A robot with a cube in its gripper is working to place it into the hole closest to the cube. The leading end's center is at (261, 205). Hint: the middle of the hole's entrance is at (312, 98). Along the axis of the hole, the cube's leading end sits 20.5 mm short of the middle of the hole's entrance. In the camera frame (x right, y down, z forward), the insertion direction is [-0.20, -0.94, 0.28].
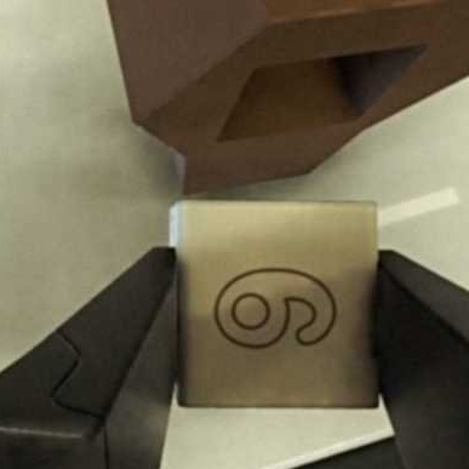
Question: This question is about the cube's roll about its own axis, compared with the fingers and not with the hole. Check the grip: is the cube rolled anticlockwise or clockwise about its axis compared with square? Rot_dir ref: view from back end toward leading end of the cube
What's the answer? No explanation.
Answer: Clockwise
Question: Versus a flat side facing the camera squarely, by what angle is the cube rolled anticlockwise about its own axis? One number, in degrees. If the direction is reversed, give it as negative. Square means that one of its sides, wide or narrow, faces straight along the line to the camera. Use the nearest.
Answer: -10
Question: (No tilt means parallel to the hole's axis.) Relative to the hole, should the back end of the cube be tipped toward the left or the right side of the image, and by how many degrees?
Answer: Toward the right side, 15 degrees
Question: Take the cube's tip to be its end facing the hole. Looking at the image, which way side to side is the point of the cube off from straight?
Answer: Right
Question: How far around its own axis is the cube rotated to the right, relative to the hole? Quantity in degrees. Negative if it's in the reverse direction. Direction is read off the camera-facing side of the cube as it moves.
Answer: -6
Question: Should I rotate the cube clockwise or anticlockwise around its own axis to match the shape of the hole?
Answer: Clockwise
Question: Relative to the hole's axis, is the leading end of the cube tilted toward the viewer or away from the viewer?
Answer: Toward
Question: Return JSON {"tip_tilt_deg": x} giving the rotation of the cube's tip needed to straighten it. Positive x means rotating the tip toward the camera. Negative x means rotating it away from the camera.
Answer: {"tip_tilt_deg": -9}
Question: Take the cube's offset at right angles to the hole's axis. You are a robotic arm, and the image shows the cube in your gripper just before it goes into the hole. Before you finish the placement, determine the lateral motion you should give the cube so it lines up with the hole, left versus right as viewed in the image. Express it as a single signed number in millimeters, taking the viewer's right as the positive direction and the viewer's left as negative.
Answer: +14 mm
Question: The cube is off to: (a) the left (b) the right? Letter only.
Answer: a
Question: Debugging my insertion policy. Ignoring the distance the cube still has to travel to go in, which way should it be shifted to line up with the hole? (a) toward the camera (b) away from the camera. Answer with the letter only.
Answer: b
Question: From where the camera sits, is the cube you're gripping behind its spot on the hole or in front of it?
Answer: In front
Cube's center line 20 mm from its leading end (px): (261, 324)
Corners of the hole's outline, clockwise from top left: (253, 67), (432, 42), (356, 121), (214, 143)
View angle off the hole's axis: 69 deg
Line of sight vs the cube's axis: 87 deg
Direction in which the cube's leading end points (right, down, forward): [0.01, -1.00, 0.07]
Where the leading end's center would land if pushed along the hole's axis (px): (232, 97)
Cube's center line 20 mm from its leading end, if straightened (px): (292, 322)
